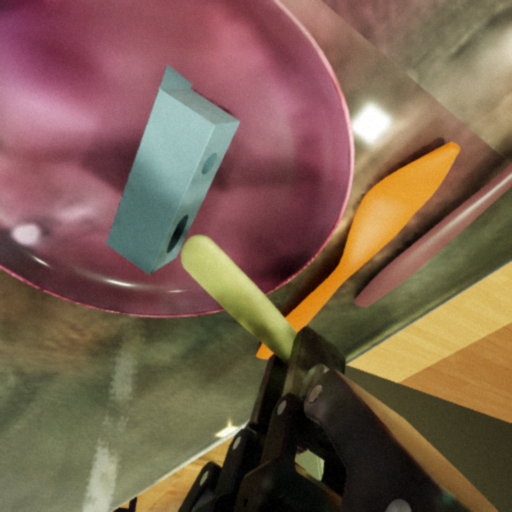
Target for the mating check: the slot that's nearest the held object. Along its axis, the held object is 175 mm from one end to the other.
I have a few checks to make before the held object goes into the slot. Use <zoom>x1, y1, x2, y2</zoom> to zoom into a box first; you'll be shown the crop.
<zoom>150, 150, 370, 370</zoom>
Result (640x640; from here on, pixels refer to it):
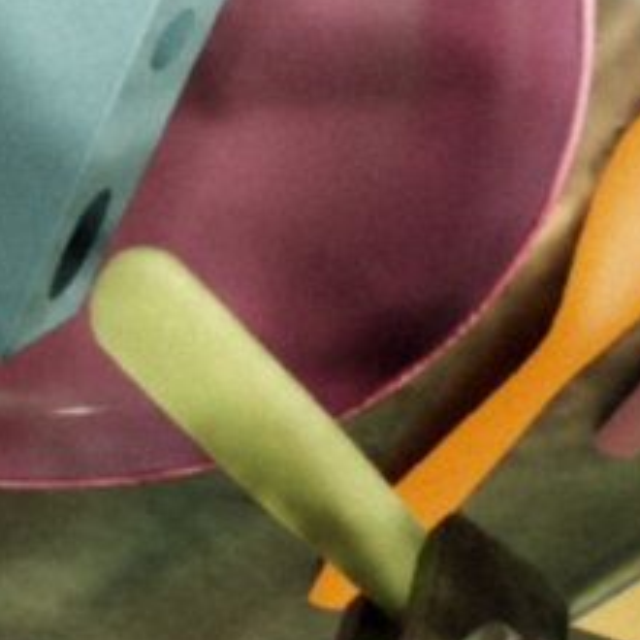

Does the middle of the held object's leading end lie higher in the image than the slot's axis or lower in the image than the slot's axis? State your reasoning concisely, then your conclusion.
Leading end at x=103, y=268, slot at x=79, y=245
Gap along the axis ≈ 4.5 mm
Pushed straight in, it lands at x=80, y=251
Its miss has a component of 4.5 px down in the image
Scale that way ≈ 6.67 px/mm
Offset = 4.5 / 6.67 = 0.7 mm
Answer: Lower

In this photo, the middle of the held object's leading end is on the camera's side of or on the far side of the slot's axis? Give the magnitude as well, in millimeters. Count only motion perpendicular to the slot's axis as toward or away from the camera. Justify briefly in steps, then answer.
Leading end at x=103, y=268, slot at x=79, y=245
Gap along the axis ≈ 4.5 mm
Pushed straight in, it lands at x=80, y=251
Its miss has a component of 3.9 px away from the camera
Scale that way ≈ 2.03 px/mm
Offset = 3.9 / 2.03 = 1.9 mm
Answer: Far side, 1.9 mm

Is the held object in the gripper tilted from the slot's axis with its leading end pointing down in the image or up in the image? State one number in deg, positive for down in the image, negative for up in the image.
-10

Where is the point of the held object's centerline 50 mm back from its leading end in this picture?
x=337, y=508

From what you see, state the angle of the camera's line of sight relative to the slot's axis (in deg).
73°

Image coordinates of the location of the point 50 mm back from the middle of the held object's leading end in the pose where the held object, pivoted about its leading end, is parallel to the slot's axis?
x=376, y=461
